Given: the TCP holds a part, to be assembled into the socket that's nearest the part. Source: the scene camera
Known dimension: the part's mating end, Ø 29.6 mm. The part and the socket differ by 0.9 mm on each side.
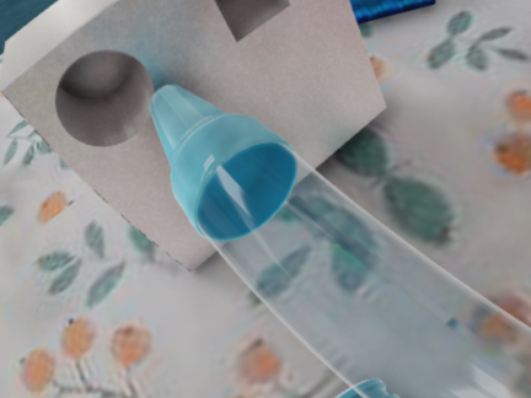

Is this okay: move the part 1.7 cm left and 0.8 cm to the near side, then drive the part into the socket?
No. Swing the part's tail end 5 deg left and 7 deg to the near side, pivoting on its leading end. Then make that move, and guide it straight in.
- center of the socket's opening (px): (105, 100)
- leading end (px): (166, 101)
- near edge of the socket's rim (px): (83, 55)
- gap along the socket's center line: 0.4 cm
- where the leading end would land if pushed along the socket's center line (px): (163, 96)
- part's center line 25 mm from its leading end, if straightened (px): (194, 143)
